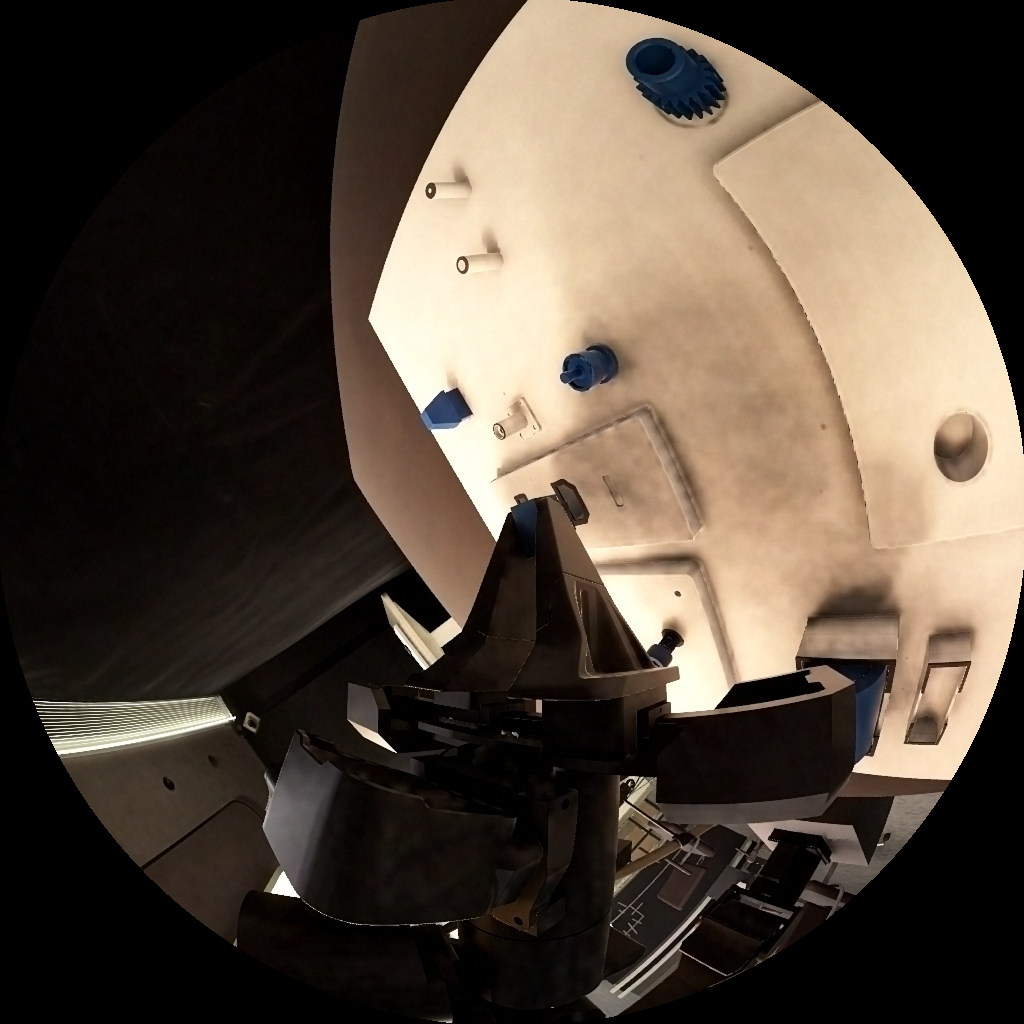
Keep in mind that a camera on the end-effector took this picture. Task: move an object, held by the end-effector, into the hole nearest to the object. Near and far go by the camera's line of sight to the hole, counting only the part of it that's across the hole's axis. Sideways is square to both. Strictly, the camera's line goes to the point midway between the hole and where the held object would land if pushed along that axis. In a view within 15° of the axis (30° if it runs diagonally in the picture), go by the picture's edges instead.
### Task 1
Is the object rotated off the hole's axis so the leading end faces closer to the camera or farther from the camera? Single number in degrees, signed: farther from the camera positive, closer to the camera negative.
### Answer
26
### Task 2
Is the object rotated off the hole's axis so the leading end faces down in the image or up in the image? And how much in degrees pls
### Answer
11° down
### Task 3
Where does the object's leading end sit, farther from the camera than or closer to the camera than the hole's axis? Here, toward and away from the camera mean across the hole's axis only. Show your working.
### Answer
Leading end at [564, 518], hole at [571, 502]
Gap along the axis ≈ 9.6 mm
Pushed straight in, it lands at [577, 507]
Its miss has a component of 1.8 px closer to the camera
Scale that way ≈ 1.33 px/mm
Offset = 1.8 / 1.33 = 1.4 mm
Answer: Closer
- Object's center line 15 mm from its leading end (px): [546, 523]
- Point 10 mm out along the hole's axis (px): [557, 513]
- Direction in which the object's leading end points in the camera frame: [0.60, -0.14, 0.78]
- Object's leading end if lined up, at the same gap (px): [558, 513]
